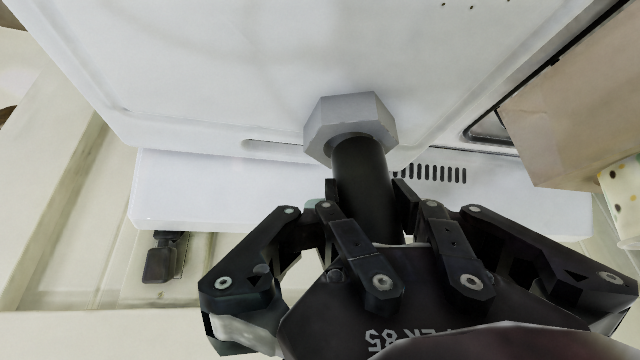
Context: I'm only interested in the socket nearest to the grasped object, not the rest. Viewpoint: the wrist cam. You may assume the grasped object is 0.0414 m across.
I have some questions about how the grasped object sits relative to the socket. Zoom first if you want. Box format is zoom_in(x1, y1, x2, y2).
zoom_in(280, 130, 450, 300)
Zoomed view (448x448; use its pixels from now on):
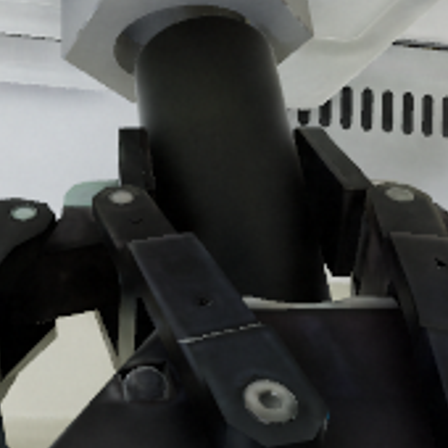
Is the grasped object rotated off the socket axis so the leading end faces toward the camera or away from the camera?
away
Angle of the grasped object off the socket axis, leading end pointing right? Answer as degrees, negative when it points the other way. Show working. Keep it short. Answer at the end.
Leading end at (202, 67)
50 mm back along its center line: (225, 206)
If it were straight, that would be at (219, 229)
The difference has a component of 7.4 px right
At about 3.98 px/mm, that's 7.4 / 3.98 = 1.9 mm
Its back end leans asin(1.9 / 50) = 2° that way, so its leading end points left
Answer: -2
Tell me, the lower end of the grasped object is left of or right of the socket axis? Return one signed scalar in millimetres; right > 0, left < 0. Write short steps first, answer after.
Leading end at (202, 67), socket at (185, 48)
Gap along the axis ≈ 7.2 mm
Pushed straight in, it lands at (200, 46)
Its miss has a component of 15.4 px right
Scale that way ≈ 3.34 px/mm
Offset = 15.4 / 3.34 = 4.6 mm
Answer: 4.6
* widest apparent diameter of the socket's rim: 145 px
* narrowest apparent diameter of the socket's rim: 79 px
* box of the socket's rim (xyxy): [113, 4, 257, 84]
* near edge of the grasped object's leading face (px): (197, 12)
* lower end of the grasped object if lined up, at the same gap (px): (187, 69)
